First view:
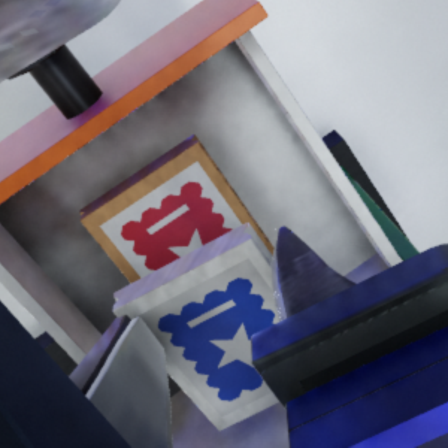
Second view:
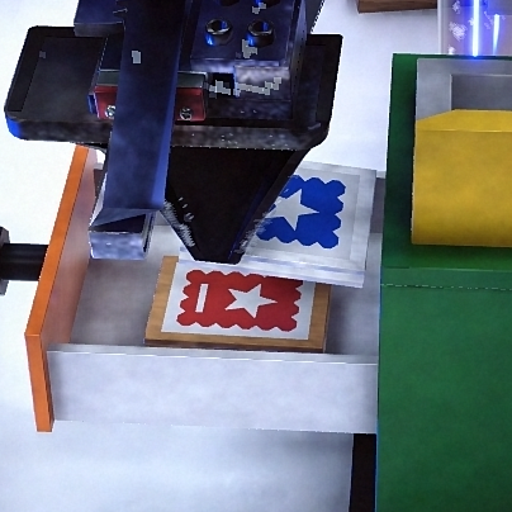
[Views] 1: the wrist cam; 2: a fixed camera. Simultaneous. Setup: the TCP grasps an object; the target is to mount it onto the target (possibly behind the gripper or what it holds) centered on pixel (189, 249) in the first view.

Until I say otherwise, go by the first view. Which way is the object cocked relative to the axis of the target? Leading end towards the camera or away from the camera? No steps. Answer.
Towards

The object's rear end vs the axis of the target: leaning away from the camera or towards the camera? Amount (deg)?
Away, 9°

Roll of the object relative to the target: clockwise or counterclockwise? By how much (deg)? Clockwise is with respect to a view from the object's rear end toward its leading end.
0°

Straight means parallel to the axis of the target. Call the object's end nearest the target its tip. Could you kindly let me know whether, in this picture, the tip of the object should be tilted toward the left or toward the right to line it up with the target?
The tip should be tilted toward the left.

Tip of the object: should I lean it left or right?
Left.

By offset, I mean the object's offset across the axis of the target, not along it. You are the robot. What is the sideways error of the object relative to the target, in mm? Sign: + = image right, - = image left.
+3.6 mm

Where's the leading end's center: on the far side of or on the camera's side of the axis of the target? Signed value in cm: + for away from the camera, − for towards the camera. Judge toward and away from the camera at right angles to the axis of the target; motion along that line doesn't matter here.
0.85
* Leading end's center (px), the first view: (231, 322)
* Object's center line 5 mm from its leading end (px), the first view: (233, 339)
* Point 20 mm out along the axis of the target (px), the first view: (202, 290)
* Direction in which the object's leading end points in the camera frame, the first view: [-0.13, -0.50, 0.85]
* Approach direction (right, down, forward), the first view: [-0.23, -0.33, 0.91]
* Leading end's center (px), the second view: (278, 224)
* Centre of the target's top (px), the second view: (240, 300)
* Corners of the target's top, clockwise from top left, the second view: (163, 254), (334, 264), (322, 349), (142, 338)
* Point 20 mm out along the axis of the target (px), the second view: (238, 233)
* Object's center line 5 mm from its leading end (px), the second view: (280, 210)
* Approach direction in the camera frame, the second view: [0.03, 0.78, 0.62]
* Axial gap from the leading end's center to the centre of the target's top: 2.21 cm
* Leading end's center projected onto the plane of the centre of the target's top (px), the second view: (279, 299)
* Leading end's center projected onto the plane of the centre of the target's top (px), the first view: (214, 275)

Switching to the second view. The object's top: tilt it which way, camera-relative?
Away from the camera.
